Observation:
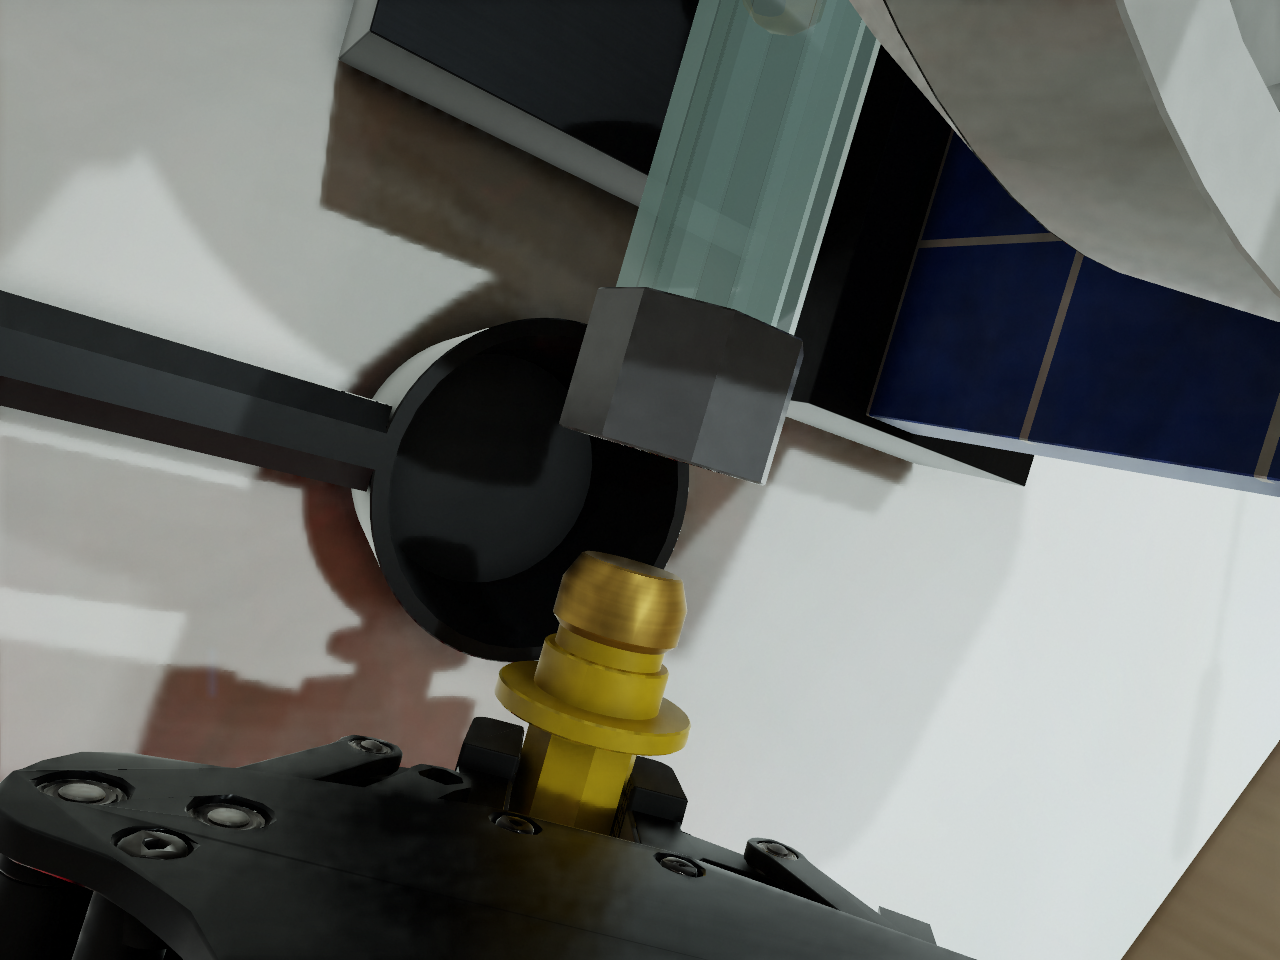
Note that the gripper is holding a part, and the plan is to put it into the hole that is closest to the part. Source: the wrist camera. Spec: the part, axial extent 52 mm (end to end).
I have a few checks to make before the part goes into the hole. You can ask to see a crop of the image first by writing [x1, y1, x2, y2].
[380, 410, 930, 960]
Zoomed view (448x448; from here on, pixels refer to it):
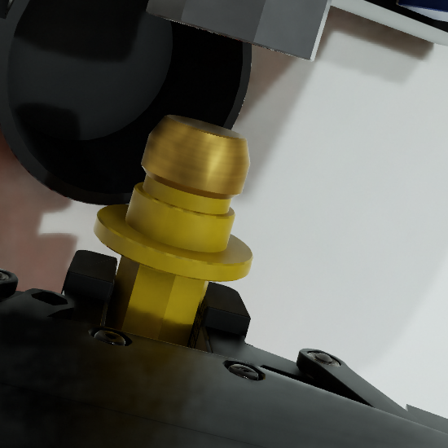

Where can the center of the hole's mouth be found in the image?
[231, 37]

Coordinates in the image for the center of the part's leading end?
[206, 126]

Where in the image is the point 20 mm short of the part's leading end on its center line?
[174, 237]

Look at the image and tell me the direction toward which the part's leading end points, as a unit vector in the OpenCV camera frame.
[0.27, -0.96, -0.01]

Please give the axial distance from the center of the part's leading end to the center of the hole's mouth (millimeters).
15.9

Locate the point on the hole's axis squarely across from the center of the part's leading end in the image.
[205, 124]

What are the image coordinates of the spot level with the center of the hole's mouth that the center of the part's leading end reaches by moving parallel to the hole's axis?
[232, 38]

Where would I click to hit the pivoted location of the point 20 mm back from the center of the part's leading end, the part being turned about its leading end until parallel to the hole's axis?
[173, 236]

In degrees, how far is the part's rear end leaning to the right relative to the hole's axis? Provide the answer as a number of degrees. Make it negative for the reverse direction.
1

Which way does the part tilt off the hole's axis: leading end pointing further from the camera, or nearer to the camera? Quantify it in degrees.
1° further
